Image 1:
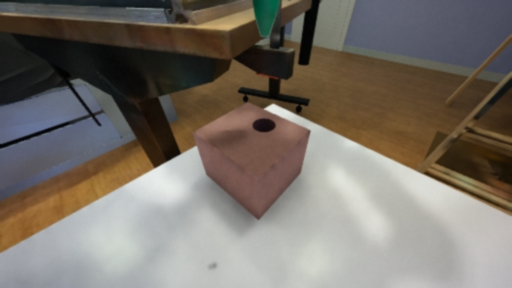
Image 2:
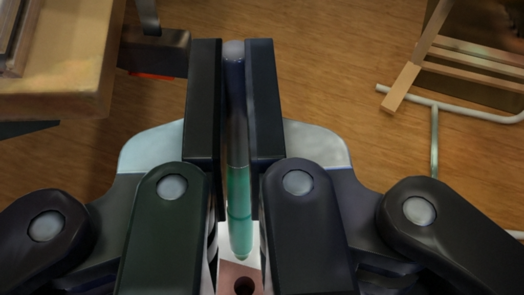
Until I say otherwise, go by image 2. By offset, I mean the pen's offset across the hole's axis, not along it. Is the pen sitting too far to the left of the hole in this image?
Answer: Yes
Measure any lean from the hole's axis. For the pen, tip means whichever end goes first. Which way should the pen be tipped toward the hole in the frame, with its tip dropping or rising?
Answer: rising
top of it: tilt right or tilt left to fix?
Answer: right
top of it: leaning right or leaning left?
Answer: left
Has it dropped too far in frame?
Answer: No
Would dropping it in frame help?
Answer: Yes
